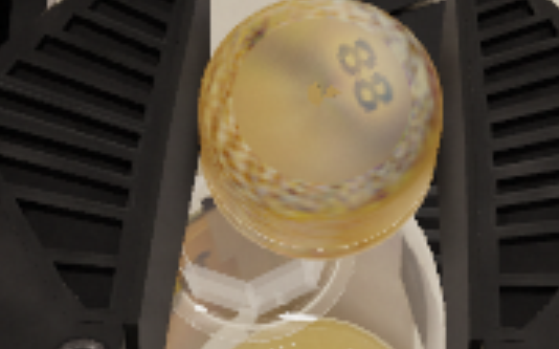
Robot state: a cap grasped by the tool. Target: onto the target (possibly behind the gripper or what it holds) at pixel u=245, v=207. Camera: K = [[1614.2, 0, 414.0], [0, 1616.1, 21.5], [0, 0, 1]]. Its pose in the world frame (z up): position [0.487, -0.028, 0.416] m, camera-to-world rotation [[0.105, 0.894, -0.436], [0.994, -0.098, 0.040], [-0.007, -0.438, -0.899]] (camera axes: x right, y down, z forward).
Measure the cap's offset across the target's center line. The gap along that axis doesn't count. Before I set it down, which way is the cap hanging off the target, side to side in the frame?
Right

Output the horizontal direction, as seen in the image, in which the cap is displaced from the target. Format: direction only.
right

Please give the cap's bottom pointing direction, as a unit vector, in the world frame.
[-0.01, -0.09, -1.00]

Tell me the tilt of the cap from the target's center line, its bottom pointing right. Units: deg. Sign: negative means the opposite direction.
-4.8

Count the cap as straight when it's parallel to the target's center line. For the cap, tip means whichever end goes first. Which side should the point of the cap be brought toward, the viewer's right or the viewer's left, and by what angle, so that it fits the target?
The viewer's right, 4.8°
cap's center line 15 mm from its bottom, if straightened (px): [311, 103]
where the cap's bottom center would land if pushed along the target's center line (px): [328, 208]
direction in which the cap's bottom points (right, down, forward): [-0.08, 0.43, 0.90]

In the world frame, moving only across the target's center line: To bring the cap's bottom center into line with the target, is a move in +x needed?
no
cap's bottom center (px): [318, 148]

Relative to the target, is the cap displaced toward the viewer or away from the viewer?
Toward the viewer

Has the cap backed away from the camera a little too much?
No

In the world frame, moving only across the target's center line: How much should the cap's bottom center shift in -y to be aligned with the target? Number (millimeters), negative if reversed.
12
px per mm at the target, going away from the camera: 6.5

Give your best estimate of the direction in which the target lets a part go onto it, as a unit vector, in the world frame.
[0.00, 0.00, -1.00]

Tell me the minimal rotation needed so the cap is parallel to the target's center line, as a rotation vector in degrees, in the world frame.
[5, -1, 0]
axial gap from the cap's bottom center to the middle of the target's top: 24 mm
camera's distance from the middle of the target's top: 23.6 cm

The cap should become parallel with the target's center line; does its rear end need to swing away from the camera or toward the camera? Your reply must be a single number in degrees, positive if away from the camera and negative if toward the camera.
1.5
